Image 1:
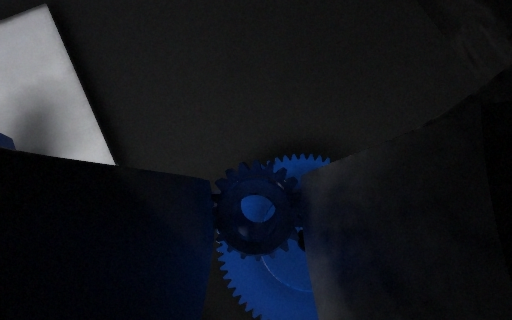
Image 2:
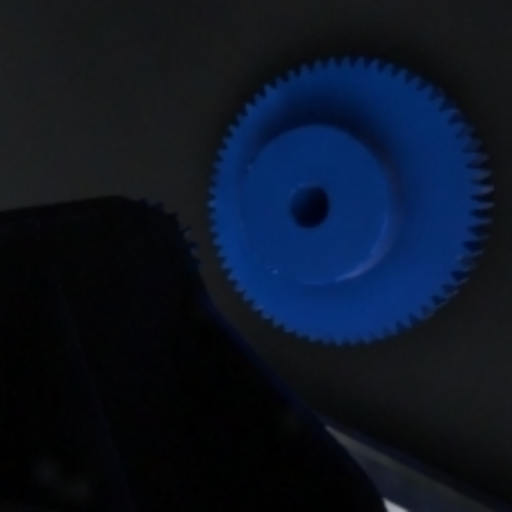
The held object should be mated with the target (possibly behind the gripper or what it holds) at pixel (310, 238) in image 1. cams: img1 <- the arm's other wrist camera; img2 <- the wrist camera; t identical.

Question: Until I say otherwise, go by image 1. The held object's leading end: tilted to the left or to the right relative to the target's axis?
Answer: Right

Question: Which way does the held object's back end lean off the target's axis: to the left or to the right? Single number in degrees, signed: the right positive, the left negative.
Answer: -4

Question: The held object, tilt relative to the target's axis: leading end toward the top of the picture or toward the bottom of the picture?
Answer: Up

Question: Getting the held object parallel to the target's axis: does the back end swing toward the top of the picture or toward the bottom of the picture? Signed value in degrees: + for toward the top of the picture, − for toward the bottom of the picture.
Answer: 15

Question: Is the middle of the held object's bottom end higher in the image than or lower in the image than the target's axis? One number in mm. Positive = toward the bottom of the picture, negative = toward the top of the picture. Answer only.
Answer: -6.4

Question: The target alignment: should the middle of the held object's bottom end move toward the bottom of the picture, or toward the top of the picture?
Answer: Down
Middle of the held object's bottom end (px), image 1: (258, 204)
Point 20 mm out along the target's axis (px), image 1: (322, 234)
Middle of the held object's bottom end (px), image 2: (147, 256)
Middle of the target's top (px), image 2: (308, 205)
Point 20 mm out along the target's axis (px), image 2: (262, 207)
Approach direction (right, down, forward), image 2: [0.61, -0.09, 0.79]
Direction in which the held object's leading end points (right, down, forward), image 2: [0.47, -0.32, 0.82]
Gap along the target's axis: 32.8 mm
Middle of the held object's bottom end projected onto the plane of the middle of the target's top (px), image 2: (237, 245)
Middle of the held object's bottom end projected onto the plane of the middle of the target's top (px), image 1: (254, 218)

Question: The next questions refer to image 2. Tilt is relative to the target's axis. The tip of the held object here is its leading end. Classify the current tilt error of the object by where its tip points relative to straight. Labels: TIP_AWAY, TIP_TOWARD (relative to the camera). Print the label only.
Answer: TIP_AWAY

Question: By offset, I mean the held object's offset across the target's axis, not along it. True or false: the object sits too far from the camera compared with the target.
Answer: True

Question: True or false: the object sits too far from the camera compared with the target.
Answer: True

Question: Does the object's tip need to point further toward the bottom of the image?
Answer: Yes
